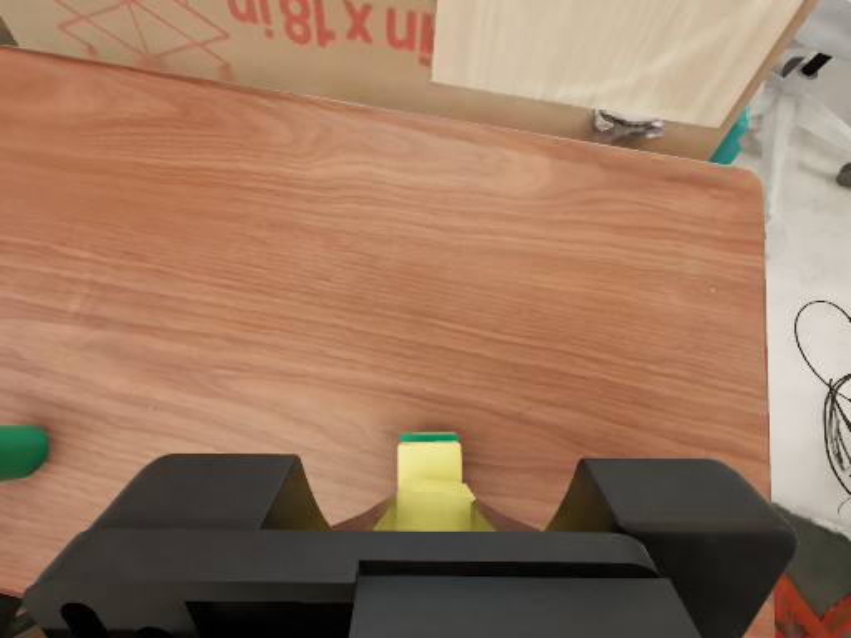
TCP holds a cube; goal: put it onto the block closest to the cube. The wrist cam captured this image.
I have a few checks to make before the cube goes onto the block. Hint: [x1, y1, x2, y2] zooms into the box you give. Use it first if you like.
[290, 348, 580, 638]
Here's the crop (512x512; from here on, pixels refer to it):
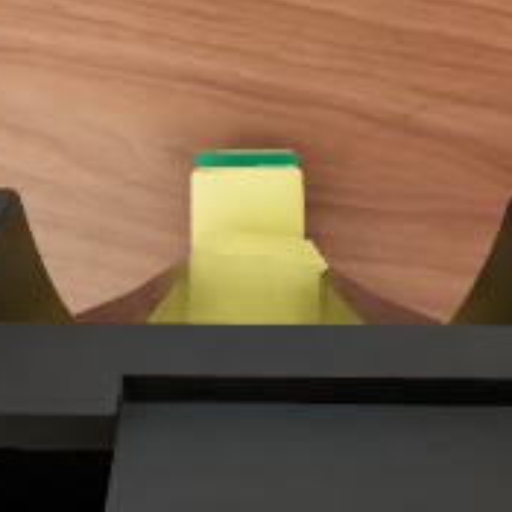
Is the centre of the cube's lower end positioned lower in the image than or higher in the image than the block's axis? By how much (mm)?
higher, 0.1 mm
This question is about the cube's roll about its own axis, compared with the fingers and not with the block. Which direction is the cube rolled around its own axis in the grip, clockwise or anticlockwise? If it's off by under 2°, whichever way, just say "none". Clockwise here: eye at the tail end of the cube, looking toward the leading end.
clockwise
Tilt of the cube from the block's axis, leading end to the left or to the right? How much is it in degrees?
0°
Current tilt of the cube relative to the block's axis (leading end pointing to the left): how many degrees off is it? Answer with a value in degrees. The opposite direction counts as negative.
0
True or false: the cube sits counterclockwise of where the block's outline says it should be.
False.
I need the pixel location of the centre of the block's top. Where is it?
(249, 298)
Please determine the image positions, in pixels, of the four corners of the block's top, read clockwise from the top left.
(191, 170), (303, 168), (313, 438), (190, 440)
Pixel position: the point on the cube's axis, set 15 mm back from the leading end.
(249, 317)
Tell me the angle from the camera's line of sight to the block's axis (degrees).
13°
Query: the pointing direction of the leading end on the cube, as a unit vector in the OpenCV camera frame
[0.01, 0.24, 0.97]
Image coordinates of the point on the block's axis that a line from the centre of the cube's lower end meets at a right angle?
(249, 299)
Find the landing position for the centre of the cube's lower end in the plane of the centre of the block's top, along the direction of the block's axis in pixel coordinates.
(249, 297)
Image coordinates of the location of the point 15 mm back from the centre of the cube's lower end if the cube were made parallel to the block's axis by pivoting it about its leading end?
(250, 316)
